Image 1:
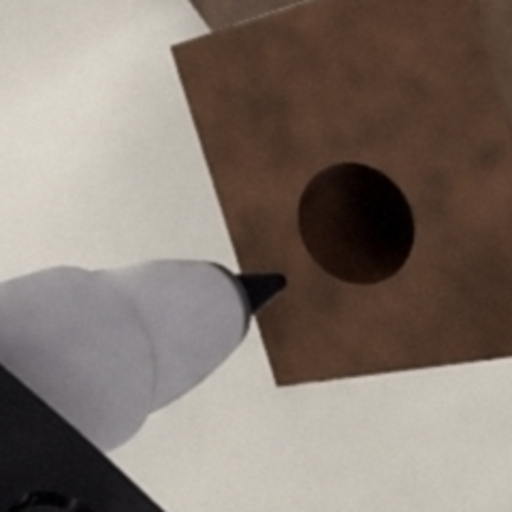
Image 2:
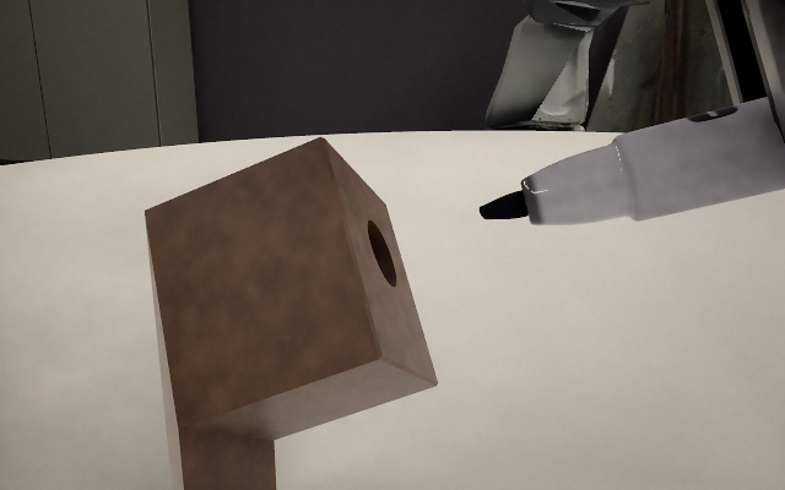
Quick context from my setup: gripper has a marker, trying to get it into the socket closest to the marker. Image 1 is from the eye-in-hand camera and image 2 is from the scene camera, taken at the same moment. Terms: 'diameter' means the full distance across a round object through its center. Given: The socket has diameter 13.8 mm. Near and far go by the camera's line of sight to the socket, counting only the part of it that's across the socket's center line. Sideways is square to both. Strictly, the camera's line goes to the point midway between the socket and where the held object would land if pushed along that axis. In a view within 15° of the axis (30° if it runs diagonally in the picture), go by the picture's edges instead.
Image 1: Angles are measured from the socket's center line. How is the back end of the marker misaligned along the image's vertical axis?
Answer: Tilted up
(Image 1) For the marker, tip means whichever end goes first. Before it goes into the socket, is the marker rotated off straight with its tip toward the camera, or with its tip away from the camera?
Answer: It's rotated with its tip toward the camera.
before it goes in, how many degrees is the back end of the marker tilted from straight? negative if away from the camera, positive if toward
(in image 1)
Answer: -3°
